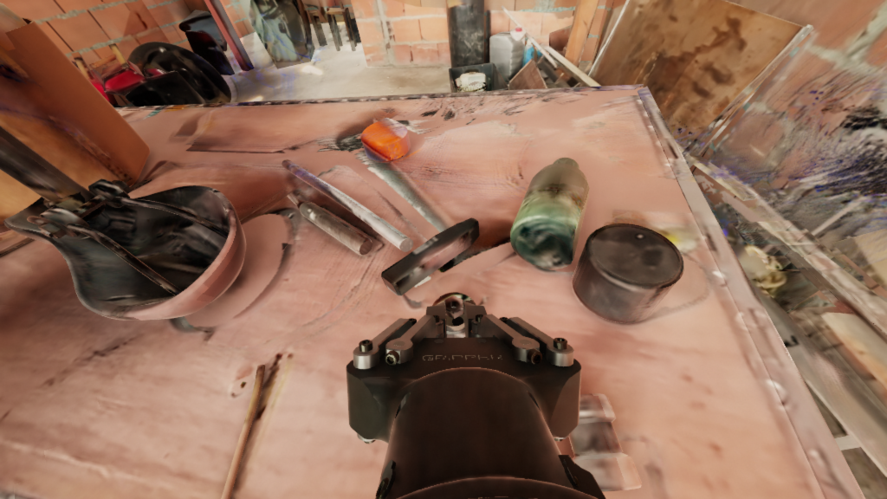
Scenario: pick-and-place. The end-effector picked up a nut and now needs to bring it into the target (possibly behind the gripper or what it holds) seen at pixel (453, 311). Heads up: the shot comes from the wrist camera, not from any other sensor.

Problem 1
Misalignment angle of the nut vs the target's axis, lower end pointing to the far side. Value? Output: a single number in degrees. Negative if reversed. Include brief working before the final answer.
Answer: If it were straight, the nut would be seen about 30° from end-on
It's seen about 28° from end-on
Its top leans 30 - 28 = 2° to the near side, so its lower end points to the far side
Final answer: +2
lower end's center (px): (453, 310)
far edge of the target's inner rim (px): (452, 297)
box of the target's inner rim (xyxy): [438, 297, 469, 326]
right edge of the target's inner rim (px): (469, 309)
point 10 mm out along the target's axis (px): (453, 304)
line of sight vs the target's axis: 30°
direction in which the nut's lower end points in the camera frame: [0.01, 0.63, 0.77]
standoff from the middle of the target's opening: 1.9 mm
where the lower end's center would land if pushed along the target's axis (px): (453, 311)
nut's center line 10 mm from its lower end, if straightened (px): (452, 303)
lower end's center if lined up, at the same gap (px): (453, 310)
